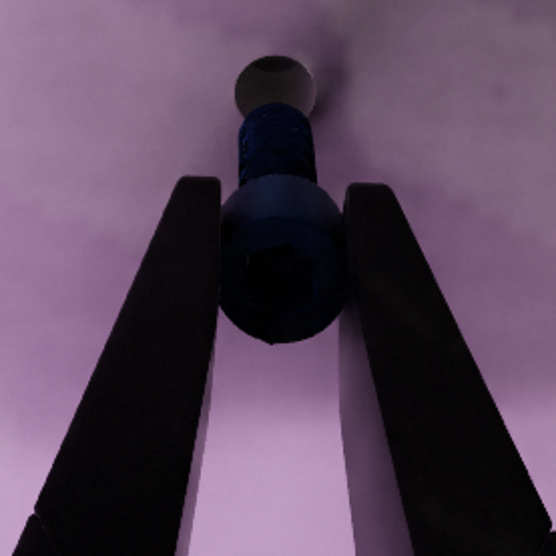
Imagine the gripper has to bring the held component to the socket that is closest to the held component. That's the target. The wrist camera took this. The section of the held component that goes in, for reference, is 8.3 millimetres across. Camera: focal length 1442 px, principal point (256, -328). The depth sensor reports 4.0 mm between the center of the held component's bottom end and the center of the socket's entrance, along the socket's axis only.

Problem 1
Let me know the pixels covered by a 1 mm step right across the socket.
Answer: 8.9
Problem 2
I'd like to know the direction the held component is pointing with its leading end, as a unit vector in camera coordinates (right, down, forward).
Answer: [0.00, -0.14, 0.99]
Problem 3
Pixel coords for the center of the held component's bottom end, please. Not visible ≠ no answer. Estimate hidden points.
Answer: (275, 135)
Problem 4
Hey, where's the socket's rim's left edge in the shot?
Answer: (235, 94)
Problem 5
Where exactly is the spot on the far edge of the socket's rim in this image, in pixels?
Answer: (276, 130)
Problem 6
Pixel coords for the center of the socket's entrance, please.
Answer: (275, 93)
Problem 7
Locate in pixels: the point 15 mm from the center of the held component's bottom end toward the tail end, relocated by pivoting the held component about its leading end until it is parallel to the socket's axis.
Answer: (276, 211)
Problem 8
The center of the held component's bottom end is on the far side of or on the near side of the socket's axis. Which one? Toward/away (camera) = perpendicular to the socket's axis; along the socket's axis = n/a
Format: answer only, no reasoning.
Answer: Far side
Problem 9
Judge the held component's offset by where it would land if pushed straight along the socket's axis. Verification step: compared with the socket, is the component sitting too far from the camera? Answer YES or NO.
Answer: YES
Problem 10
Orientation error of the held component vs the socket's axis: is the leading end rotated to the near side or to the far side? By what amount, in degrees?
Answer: Far side, 3°
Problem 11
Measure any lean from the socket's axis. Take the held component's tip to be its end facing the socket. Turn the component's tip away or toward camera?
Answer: toward
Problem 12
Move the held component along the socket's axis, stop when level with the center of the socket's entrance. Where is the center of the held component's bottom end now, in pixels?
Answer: (275, 117)
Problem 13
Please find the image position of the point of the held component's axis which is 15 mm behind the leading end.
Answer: (277, 204)
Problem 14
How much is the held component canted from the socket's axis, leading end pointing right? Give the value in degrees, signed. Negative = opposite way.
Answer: -1
